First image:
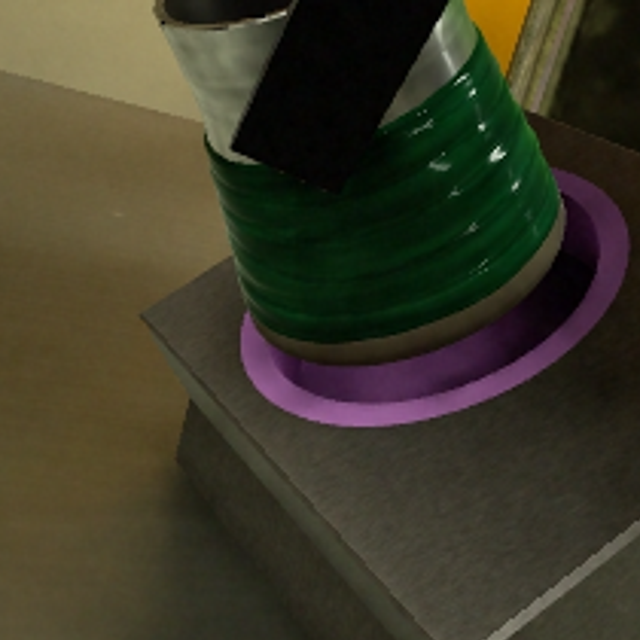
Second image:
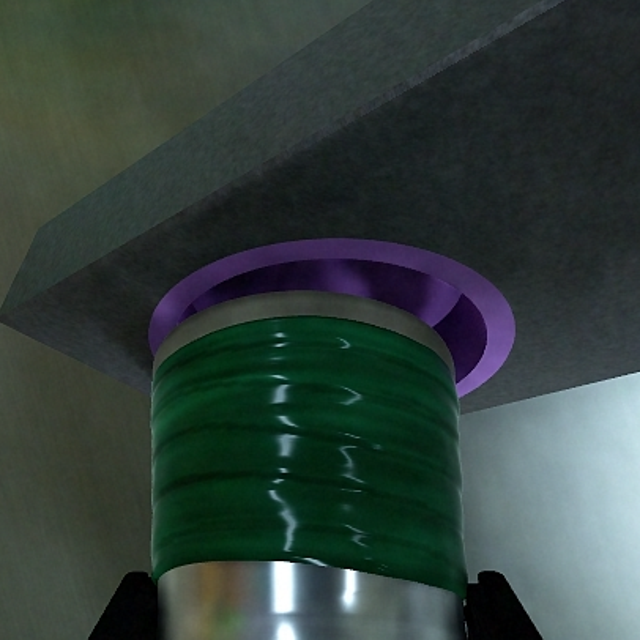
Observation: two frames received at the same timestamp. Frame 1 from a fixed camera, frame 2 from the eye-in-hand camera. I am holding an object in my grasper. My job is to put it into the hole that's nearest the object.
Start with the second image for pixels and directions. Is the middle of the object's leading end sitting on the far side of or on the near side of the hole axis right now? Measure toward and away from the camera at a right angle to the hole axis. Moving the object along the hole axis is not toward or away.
far side
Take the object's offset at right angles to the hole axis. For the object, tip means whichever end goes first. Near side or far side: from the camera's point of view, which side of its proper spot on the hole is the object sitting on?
Far side
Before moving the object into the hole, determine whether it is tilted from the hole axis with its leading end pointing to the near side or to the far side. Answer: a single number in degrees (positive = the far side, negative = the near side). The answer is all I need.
1.0
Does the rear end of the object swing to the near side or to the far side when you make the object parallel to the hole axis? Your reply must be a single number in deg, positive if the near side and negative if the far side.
-1.0
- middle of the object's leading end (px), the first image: (402, 255)
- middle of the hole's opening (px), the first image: (425, 279)
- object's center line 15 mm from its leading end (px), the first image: (376, 183)
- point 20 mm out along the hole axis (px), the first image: (389, 182)
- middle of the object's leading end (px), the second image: (300, 375)
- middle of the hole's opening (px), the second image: (326, 354)
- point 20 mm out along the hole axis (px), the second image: (333, 465)
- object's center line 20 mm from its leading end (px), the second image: (303, 489)
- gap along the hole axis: 2.7 mm
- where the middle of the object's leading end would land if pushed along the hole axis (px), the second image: (300, 363)
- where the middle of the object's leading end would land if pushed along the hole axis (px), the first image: (407, 267)
